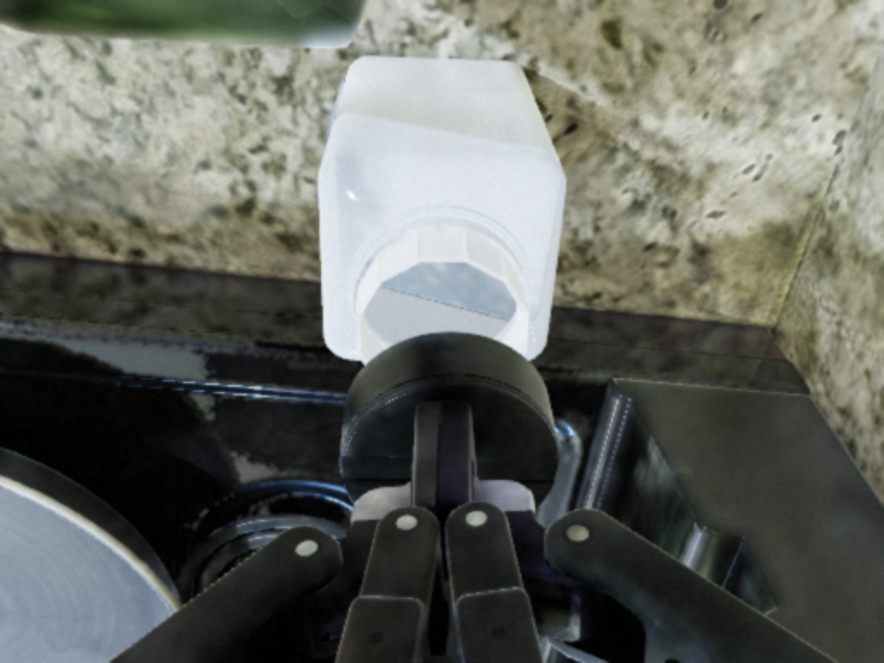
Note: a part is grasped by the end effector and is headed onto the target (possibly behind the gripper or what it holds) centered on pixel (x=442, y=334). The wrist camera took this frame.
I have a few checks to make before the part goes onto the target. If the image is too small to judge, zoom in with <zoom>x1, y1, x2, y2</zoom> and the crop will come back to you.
<zoom>250, 140, 630, 520</zoom>
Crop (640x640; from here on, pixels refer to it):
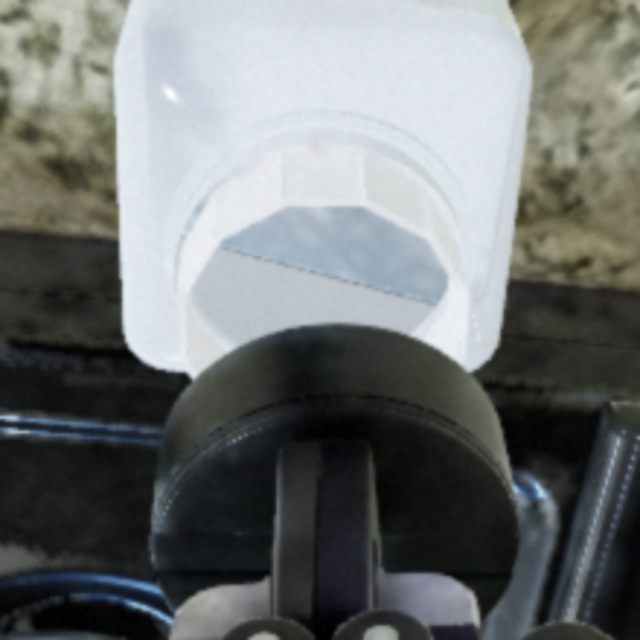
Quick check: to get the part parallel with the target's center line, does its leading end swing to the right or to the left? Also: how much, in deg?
right, 0.6°
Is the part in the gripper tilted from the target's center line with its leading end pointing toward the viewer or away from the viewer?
toward
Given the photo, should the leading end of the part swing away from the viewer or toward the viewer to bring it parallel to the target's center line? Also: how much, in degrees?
away, 3.5°
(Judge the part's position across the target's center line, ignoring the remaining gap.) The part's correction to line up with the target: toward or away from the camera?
Toward
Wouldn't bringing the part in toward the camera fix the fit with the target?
Yes
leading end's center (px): [331, 461]
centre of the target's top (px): [322, 328]
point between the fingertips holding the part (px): [332, 496]
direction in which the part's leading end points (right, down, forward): [-0.04, -0.58, 0.82]
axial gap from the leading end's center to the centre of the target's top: 17.1 mm
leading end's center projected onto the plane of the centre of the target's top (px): [328, 400]
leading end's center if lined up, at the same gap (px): [325, 387]
